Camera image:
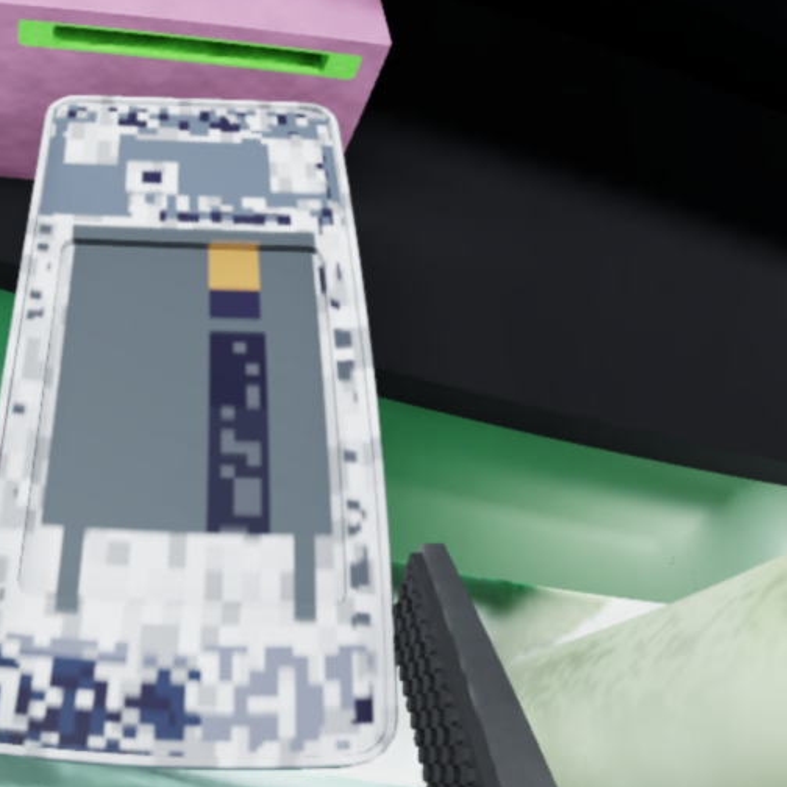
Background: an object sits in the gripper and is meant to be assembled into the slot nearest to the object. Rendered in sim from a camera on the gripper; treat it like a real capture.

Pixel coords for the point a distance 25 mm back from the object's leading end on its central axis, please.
(192,173)
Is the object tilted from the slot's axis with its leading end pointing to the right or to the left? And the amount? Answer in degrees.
Right, 0.2°
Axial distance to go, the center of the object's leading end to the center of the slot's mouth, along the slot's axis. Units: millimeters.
18.8 mm
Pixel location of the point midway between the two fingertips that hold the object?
(185,558)
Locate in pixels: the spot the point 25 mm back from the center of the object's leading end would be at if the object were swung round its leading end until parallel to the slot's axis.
(193,177)
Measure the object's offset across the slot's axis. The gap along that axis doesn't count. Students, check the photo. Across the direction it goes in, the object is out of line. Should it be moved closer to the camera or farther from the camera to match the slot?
Closer
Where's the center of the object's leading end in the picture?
(192,106)
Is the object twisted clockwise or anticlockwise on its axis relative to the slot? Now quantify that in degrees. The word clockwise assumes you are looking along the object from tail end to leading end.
Anticlockwise, 6.3°
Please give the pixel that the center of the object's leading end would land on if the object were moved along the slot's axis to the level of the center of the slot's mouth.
(191,59)
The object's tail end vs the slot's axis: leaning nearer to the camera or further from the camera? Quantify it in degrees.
Nearer, 4.2°
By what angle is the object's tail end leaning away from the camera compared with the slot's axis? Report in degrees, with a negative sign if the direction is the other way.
-4.2
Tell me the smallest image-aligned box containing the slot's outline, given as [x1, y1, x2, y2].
[52, 25, 329, 74]
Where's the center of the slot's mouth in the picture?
(192,49)
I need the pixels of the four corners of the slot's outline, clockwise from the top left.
(53,25), (329,54), (322,74), (52,45)
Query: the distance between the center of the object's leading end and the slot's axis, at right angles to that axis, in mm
3.9 mm
